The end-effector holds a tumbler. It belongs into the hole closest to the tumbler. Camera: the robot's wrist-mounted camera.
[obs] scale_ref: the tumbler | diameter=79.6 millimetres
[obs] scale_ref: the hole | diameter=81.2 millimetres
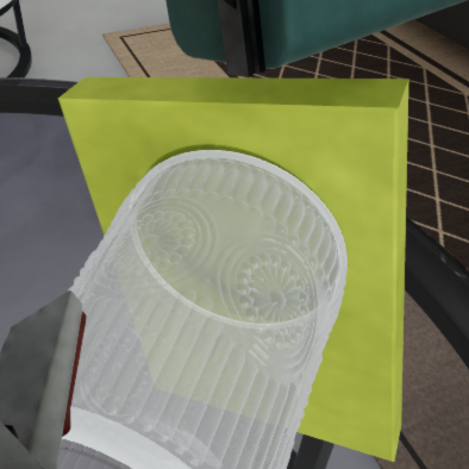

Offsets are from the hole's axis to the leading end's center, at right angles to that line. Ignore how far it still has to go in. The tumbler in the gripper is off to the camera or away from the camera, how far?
To the camera, 4.7 mm.

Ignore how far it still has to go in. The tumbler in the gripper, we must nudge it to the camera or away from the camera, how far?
Away from the camera, 4.7 mm.

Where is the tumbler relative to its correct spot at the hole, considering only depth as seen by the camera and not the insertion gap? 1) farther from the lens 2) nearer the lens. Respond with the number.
2

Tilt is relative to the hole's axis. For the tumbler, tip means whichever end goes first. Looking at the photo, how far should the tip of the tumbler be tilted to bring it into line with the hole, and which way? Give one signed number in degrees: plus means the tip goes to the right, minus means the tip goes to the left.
3°

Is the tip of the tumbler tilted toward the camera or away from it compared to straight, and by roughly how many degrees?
Away from the camera, 4°
